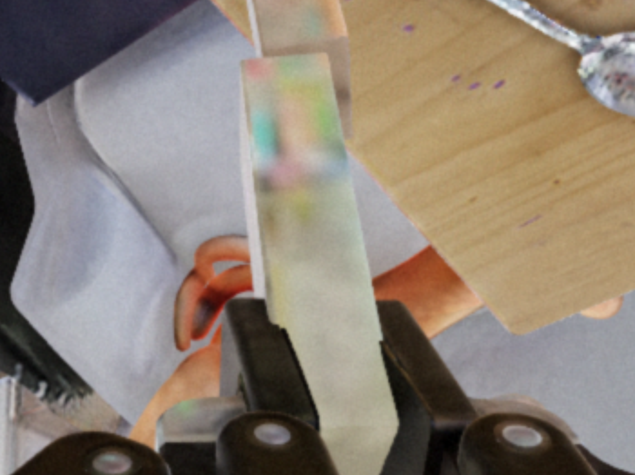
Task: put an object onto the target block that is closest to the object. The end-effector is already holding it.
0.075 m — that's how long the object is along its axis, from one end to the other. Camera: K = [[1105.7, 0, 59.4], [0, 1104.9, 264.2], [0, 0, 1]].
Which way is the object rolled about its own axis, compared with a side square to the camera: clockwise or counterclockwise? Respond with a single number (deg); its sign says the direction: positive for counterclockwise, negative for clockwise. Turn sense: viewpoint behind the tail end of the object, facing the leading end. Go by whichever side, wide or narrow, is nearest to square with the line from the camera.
-8
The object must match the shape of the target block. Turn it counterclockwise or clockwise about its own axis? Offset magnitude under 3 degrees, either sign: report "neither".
Counterclockwise
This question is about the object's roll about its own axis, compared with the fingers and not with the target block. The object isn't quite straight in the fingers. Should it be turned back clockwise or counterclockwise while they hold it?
It should be turned back clockwise, 7 degrees.
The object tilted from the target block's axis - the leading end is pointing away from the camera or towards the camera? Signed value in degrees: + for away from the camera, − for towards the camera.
0
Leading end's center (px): (281, 108)
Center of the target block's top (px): (309, 97)
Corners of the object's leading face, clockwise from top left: (239, 57), (327, 50), (319, 155), (239, 160)
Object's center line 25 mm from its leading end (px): (296, 208)
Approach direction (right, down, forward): [0.01, -0.75, 0.66]
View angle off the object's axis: 42 degrees
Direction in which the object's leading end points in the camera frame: [0.03, -0.76, 0.65]
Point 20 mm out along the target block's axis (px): (325, 173)
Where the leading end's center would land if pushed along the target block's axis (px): (280, 101)
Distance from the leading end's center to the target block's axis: 5.2 mm
